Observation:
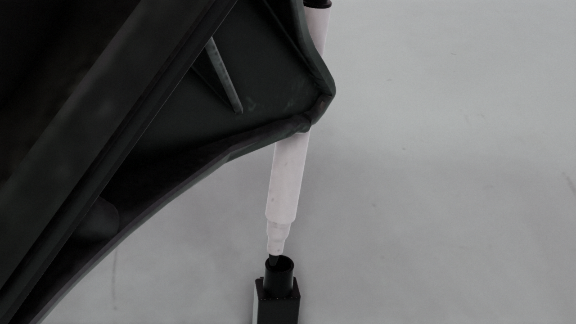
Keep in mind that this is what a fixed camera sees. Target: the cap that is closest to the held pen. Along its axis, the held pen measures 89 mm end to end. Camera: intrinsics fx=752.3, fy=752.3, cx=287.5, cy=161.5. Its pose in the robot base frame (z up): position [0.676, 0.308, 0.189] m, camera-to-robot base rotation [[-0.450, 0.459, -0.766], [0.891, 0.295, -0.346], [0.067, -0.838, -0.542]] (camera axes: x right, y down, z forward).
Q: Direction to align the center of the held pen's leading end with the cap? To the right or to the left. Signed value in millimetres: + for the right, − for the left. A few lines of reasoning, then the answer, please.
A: Leading end at (272,264), cap at (279,264)
Gap along the axis ≈ 1.2 mm
Pushed straight in, it lands at (272,267)
Its miss has a component of 7.1 px to the left
Scale that way ≈ 3.2 px/mm
Offset = 7.1 / 3.2 = 2.2 mm
So: 2.2
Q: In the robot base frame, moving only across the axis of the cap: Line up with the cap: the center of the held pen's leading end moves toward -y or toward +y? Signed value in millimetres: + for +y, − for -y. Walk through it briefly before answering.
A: Move to the right ≈ 2.2 mm, along [-0.42, 0.91, 0.00]
Move further from the camera ≈ 2.0 mm, along [-0.91, -0.42, 0.00]
y: 2.2 × 0.91 + 2.0 × -0.42 = 1.2 mm
So: 1.2
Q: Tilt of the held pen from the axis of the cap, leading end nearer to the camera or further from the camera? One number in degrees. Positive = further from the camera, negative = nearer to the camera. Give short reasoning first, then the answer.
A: If it were straight, the held pen would be seen about 49° from end-on
It's seen about 54° from end-on
Its back end leans 54 - 49 = 5° further from the camera, so its leading end points nearer to the camera
So: -5
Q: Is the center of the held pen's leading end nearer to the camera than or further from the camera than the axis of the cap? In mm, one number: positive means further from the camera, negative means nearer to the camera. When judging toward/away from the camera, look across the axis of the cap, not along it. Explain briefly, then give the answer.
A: Leading end at (272,264), cap at (279,264)
Gap along the axis ≈ 1.2 mm
Pushed straight in, it lands at (272,267)
Its miss has a component of 4.2 px nearer to the camera
Scale that way ≈ 2.1 px/mm
Offset = 4.2 / 2.1 = 2.0 mm
So: -2.0
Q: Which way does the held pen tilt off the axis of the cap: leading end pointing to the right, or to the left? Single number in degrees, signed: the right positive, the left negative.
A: -4
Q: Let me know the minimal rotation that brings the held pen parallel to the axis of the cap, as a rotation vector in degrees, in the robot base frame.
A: [2, 6, 0]
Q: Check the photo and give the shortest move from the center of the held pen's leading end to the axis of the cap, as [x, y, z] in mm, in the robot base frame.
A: [-2.7, 1.2, 0.0]
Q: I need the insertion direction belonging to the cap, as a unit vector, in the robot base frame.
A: [0.00, 0.00, -1.00]
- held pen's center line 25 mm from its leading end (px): (283,196)
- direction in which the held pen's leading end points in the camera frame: [-0.14, 0.87, 0.48]
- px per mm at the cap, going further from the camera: 2.1
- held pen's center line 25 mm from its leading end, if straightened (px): (277,199)
